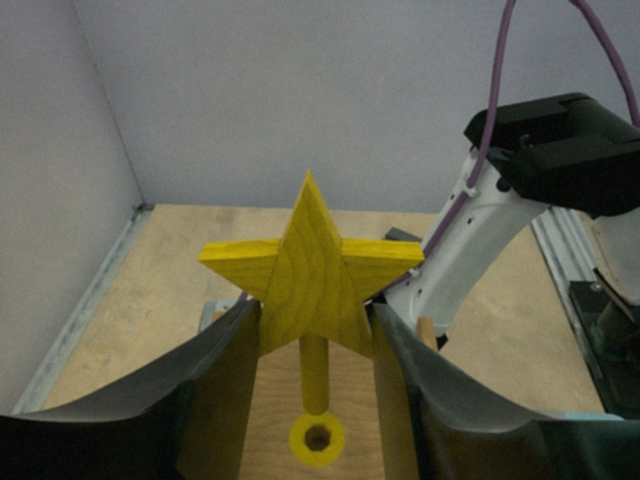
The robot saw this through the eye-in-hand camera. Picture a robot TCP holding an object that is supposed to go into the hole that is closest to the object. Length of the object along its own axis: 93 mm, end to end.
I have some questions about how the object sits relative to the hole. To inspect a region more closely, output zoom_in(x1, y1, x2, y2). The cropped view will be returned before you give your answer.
zoom_in(200, 290, 390, 480)
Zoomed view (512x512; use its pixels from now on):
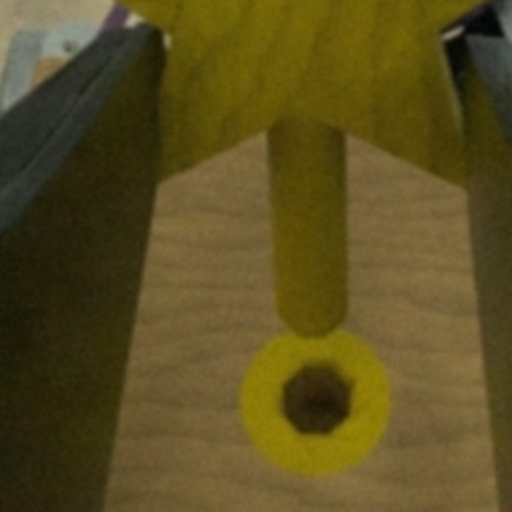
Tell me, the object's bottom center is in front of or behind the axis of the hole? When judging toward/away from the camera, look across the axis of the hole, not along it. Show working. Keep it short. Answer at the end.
Bottom at (313, 317), hole at (315, 397)
Gap along the axis ≈ 31.9 mm
Pushed straight in, it lands at (317, 414)
Its miss has a component of 17.1 px toward the viewer
Scale that way ≈ 6.33 px/mm
Offset = 17.1 / 6.33 = 2.7 mm
Answer: in front
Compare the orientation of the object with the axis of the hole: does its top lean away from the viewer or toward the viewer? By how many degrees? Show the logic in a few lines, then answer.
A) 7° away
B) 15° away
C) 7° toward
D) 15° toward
Bottom at (313, 317)
50 mm back along its center line: (302, 23)
If it were straight, that would be at (302, 104)
The difference has a component of 89.1 px away from the viewer
At about 6.85 px/mm, that's 89.1 / 6.85 = 13.0 mm
Its top leans asin(13.0 / 50) = 15° that way, so its bottom points toward the viewer
Answer: B
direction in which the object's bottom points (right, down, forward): [0.02, 0.89, 0.47]
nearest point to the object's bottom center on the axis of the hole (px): (310, 299)
